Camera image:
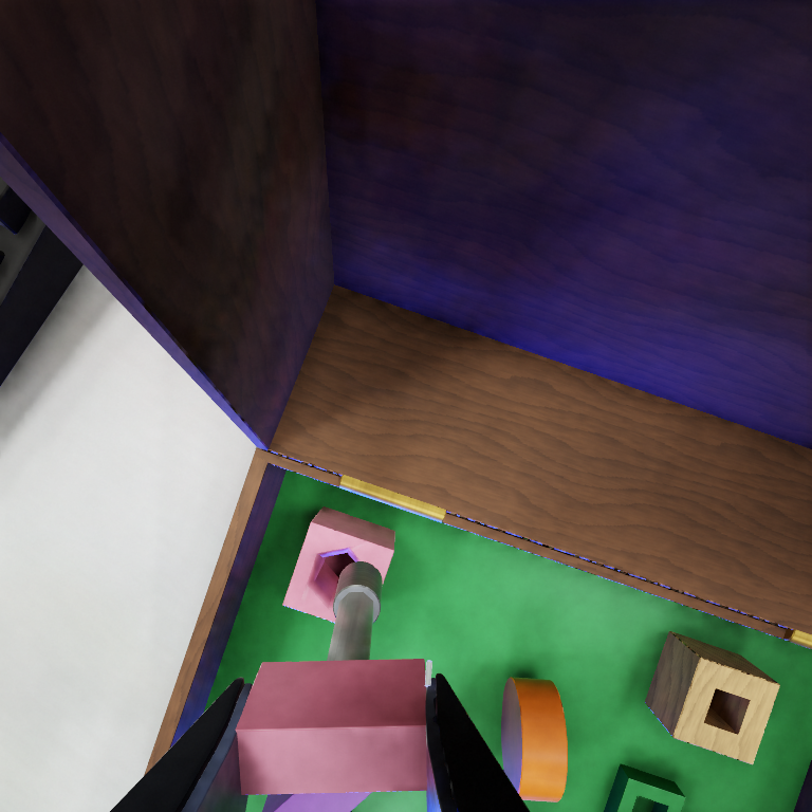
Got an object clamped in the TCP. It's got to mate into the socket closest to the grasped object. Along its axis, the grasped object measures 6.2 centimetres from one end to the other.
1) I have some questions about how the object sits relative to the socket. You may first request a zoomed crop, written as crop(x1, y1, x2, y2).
crop(240, 490, 460, 710)
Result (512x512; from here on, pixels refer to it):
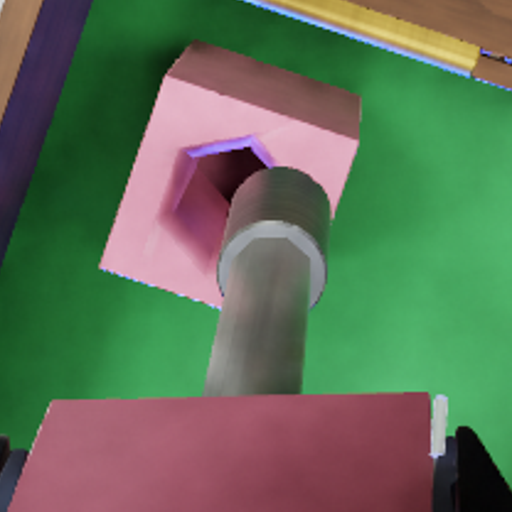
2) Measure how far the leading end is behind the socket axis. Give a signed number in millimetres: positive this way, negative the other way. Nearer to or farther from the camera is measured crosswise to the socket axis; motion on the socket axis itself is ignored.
-6.8
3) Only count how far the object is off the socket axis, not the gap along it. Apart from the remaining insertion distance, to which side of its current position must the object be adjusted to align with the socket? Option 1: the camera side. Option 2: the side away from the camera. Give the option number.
2
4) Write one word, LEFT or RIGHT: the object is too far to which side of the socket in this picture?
RIGHT
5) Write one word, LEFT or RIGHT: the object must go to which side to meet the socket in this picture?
LEFT
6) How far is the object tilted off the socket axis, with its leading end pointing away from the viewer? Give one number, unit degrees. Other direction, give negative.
-8
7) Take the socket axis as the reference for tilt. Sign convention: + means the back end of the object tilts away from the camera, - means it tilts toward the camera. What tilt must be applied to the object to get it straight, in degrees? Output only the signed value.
-8
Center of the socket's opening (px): [229, 205]
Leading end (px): [281, 213]
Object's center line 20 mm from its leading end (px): [266, 304]
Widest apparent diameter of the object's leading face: 101 px
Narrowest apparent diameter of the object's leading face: 95 px
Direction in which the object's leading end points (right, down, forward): [-0.01, -0.14, 0.99]
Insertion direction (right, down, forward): [-0.01, -0.01, 1.00]
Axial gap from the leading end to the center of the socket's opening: 18.3 mm
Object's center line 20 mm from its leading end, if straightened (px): [266, 277]
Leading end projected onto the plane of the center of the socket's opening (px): [291, 168]
